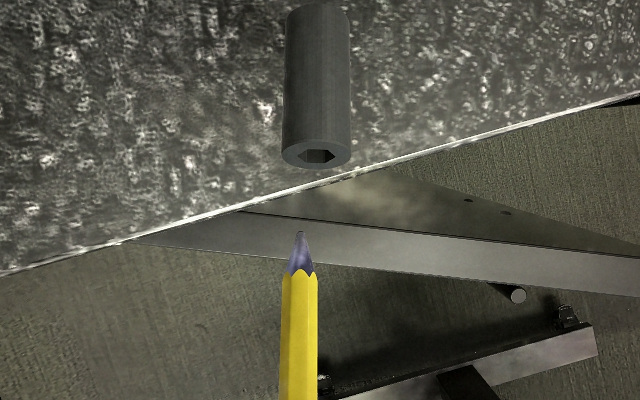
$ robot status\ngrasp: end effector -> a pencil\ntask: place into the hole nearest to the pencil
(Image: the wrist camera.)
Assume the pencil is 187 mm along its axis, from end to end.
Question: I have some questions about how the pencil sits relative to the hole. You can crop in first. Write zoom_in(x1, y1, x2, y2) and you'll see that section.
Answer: zoom_in(220, 100, 490, 370)
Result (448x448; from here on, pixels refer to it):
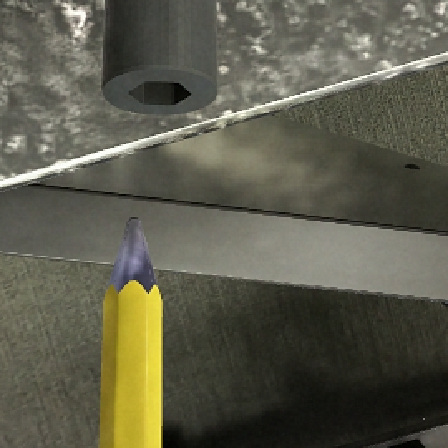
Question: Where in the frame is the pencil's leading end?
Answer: [134, 218]
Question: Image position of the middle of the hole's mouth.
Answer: [160, 93]
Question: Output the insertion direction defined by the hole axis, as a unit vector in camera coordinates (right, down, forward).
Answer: [0.00, -0.95, 0.32]
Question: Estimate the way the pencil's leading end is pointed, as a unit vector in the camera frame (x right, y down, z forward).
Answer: [0.00, -0.90, 0.44]
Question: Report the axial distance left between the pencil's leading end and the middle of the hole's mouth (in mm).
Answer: 17.4
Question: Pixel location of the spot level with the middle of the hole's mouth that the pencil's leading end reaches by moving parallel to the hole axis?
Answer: [136, 102]
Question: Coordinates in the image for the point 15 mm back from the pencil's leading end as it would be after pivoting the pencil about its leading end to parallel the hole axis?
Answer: [132, 328]
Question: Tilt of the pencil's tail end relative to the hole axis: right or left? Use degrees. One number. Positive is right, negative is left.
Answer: 0
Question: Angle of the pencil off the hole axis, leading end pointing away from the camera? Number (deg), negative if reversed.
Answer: 7
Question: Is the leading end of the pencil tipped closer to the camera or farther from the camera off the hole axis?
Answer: farther
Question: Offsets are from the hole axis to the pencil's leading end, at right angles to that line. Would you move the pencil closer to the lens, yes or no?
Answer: Yes
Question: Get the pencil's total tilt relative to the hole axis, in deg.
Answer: 7
